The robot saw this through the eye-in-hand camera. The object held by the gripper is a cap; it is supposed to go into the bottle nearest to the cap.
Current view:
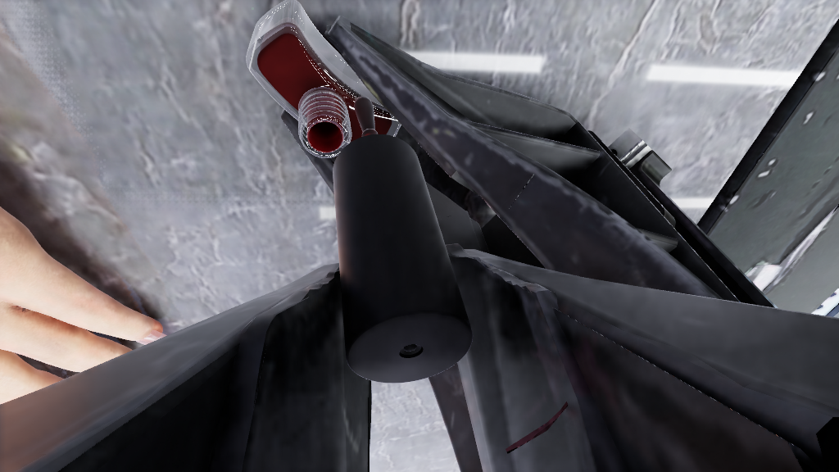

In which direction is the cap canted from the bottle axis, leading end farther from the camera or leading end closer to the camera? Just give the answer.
closer
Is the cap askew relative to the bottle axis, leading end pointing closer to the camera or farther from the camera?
closer
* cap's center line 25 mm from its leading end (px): (375, 172)
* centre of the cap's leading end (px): (362, 103)
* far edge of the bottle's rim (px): (327, 151)
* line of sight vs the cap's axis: 27.6 degrees
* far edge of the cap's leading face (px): (363, 111)
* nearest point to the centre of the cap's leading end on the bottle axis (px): (325, 139)
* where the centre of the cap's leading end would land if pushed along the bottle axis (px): (362, 101)
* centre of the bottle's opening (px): (325, 137)
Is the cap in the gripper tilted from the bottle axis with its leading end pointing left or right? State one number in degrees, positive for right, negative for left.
-1.1
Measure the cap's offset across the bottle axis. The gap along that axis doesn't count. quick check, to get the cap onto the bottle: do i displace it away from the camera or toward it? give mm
away from the camera, 8.1 mm
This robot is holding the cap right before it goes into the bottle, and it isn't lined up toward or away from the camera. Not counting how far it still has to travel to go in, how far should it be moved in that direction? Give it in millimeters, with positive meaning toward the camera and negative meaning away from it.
-8.1 mm
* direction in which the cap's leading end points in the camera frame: [-0.18, -0.69, 0.70]
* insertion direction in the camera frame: [-0.16, -0.65, 0.74]
